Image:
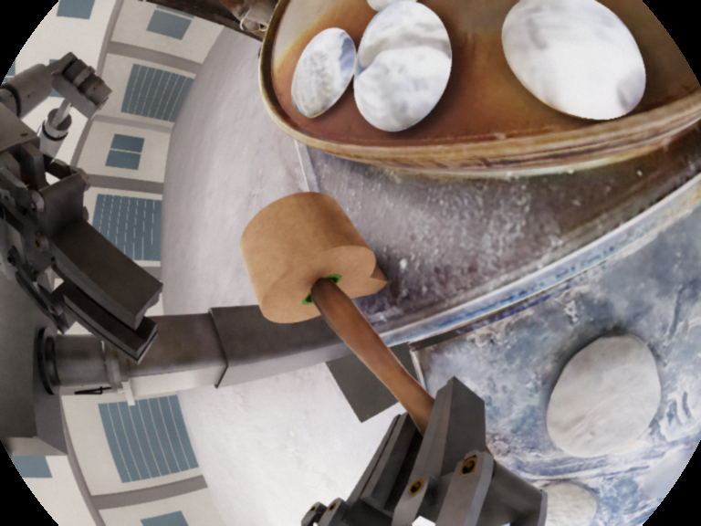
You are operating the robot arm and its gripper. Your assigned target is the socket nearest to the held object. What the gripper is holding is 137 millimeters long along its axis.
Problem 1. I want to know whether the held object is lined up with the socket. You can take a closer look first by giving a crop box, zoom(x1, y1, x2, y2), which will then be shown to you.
zoom(220, 190, 430, 400)
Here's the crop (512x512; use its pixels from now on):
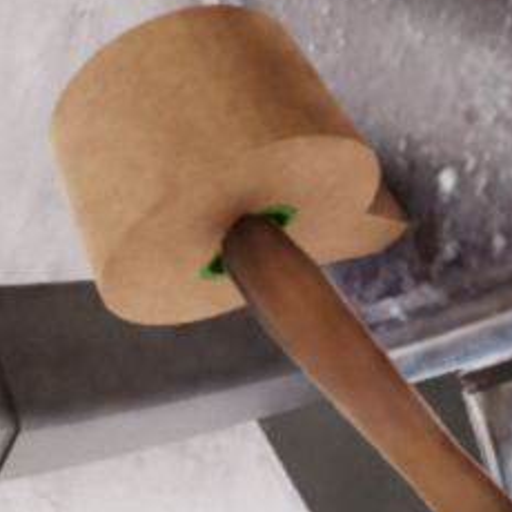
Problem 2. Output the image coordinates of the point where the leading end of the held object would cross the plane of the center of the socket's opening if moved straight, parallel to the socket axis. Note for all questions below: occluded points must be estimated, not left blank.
(231, 222)
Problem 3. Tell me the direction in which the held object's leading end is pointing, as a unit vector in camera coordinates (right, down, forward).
[-0.63, -0.68, 0.38]
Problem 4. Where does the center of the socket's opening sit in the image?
(247, 244)
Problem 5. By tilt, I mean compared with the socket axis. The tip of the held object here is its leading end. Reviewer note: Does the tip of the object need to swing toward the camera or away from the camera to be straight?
The tip needs to swing 3° away from the camera.
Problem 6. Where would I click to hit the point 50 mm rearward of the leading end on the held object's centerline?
(373, 394)
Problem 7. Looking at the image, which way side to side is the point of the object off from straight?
Left
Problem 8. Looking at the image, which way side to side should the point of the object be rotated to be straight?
Right
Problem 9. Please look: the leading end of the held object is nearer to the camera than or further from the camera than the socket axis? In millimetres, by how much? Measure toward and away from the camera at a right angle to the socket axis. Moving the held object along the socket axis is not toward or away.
Nearer, 15 mm
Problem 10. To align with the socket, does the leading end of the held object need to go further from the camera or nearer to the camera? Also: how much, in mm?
Further, 15 mm
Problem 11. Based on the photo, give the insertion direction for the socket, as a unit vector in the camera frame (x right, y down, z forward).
[-0.47, -0.75, 0.46]
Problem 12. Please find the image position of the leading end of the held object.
(233, 226)
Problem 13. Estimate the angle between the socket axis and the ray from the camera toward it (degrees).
65°
